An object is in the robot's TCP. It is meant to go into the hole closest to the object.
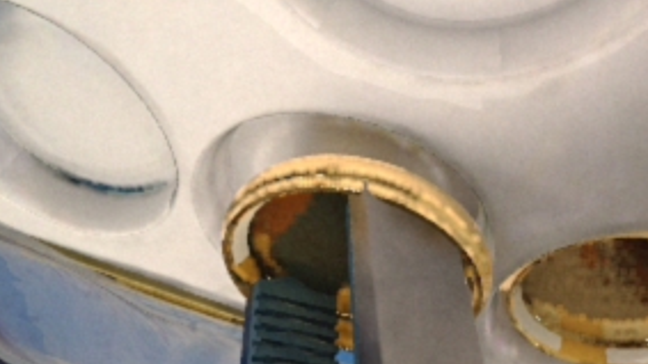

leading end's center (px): (355, 250)
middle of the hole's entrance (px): (335, 234)
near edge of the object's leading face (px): (386, 158)
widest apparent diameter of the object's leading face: 259 px
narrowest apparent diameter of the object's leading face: 165 px
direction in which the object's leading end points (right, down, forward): [0.23, -0.66, 0.71]

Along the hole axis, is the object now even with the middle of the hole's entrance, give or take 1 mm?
no
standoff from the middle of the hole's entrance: 10 mm
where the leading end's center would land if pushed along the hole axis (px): (363, 222)
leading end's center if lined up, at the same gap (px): (326, 261)

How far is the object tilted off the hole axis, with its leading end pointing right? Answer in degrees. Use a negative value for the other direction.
-1

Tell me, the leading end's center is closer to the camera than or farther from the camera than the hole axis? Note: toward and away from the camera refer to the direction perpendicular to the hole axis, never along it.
closer

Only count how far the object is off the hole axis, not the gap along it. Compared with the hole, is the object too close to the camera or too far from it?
Too close
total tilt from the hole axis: 1°
